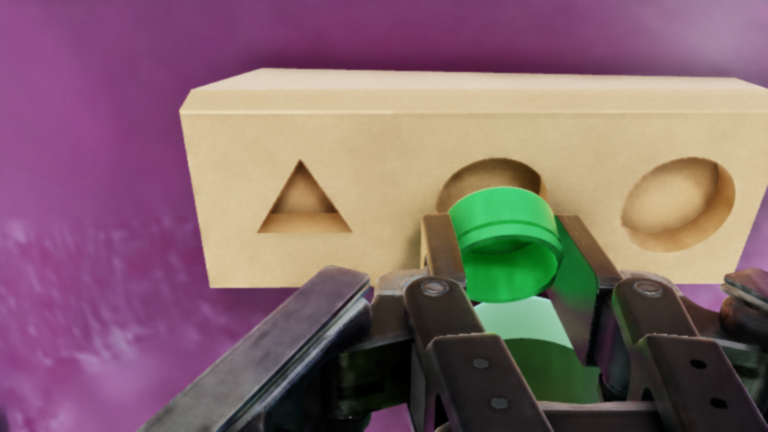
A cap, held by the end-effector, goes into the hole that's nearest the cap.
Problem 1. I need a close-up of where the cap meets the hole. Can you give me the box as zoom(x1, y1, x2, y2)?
zoom(370, 100, 610, 340)
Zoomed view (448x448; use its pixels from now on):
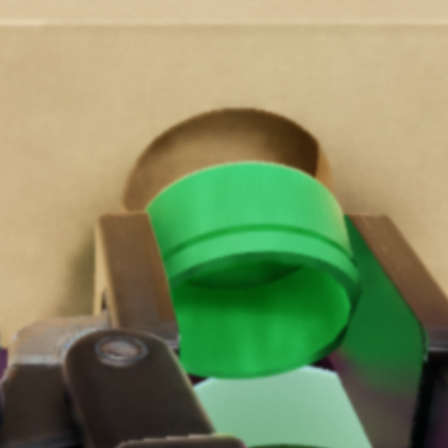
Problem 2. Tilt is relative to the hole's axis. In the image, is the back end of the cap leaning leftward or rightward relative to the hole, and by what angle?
Leftward, 6.3°
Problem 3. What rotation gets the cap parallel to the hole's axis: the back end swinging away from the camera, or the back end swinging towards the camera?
Towards
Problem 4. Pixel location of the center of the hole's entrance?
(227, 202)
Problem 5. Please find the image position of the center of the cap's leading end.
(235, 224)
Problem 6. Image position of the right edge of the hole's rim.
(331, 170)
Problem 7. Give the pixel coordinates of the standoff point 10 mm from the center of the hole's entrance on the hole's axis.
(239, 240)
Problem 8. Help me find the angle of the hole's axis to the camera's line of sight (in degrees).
34.0°
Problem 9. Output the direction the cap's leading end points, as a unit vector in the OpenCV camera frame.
[-0.01, -0.77, 0.64]
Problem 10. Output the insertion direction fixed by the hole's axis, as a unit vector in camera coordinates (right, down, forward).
[-0.03, -0.55, 0.84]
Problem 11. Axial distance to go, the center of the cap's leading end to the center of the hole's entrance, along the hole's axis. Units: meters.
0.006 m
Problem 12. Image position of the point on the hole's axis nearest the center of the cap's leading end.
(234, 224)
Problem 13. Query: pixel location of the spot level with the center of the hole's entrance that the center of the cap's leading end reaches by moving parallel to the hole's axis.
(228, 201)
